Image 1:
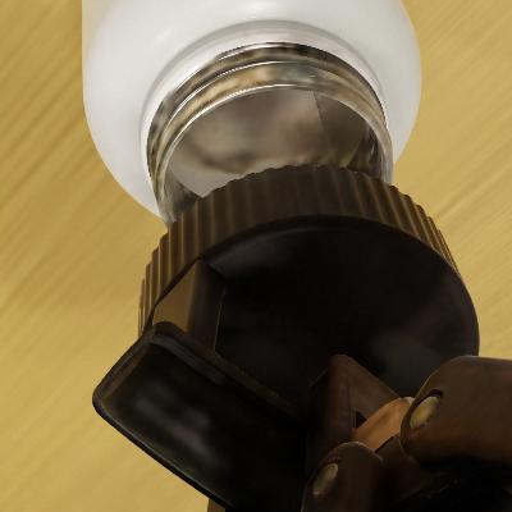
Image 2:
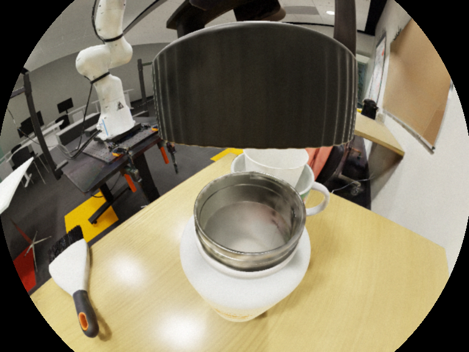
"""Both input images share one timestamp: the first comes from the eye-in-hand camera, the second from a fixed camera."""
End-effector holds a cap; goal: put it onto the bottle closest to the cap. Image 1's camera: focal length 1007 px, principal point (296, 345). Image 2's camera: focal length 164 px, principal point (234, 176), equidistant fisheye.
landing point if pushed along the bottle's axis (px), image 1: (275, 188)
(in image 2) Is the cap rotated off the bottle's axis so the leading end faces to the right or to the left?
right
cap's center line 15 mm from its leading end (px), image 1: (307, 347)
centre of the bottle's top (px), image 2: (250, 203)
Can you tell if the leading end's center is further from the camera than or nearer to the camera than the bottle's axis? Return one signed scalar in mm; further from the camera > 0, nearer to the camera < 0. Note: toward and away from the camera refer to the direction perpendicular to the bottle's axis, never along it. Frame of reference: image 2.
0.0
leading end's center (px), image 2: (256, 123)
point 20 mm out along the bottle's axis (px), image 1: (287, 242)
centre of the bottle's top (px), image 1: (276, 188)
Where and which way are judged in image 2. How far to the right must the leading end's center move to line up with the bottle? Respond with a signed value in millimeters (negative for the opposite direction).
0.3
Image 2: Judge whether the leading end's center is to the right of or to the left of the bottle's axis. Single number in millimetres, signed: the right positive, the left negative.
-0.3
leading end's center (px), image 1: (298, 306)
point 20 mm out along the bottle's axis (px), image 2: (253, 170)
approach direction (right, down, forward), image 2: [0.00, 0.80, 0.60]
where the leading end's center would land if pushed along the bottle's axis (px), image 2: (250, 203)
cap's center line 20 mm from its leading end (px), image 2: (254, 69)
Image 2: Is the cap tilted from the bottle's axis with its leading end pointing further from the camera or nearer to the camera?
nearer
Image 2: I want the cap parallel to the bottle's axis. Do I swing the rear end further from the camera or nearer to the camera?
nearer
